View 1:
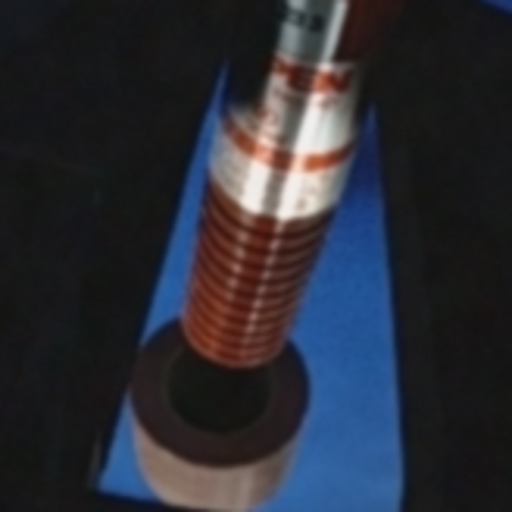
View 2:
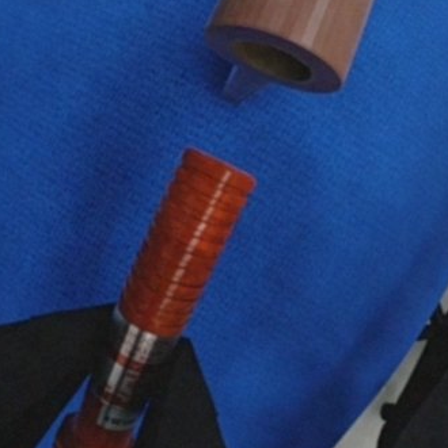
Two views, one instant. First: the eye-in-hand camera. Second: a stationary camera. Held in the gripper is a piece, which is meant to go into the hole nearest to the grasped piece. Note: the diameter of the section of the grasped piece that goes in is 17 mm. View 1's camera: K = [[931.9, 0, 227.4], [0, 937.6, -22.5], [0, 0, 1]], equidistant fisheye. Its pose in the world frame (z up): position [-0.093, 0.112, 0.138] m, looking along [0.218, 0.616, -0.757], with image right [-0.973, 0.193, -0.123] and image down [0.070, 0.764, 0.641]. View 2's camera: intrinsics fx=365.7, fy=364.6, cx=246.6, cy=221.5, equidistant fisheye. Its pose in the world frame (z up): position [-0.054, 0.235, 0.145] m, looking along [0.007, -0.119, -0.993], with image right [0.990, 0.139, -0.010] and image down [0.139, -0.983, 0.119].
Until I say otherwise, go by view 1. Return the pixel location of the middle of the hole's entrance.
(219, 384)
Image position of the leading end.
(235, 321)
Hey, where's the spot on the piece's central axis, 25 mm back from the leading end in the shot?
(261, 228)
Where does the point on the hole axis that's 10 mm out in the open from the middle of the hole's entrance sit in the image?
(221, 360)
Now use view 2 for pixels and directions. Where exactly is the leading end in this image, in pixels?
(222, 161)
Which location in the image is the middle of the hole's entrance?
(271, 62)
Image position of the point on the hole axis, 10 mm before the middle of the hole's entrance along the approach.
(254, 103)
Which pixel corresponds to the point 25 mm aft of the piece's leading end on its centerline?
(173, 263)
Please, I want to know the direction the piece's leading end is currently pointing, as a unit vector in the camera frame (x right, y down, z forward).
[0.44, -0.88, -0.15]
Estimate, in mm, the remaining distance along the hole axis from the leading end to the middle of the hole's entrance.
24 mm
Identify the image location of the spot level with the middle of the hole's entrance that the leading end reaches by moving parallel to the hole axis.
(263, 59)
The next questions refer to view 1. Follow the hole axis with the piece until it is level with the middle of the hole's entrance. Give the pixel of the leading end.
(230, 385)
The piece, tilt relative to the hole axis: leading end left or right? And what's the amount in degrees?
5.4° left
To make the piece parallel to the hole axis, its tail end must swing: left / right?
Left
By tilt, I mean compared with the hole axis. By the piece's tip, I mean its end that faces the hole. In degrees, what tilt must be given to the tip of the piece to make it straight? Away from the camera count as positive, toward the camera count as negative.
+2.2°
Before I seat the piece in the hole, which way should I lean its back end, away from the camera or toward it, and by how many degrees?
Toward the camera, by 2.2 degrees.
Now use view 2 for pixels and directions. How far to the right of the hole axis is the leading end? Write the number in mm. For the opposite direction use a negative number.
-2
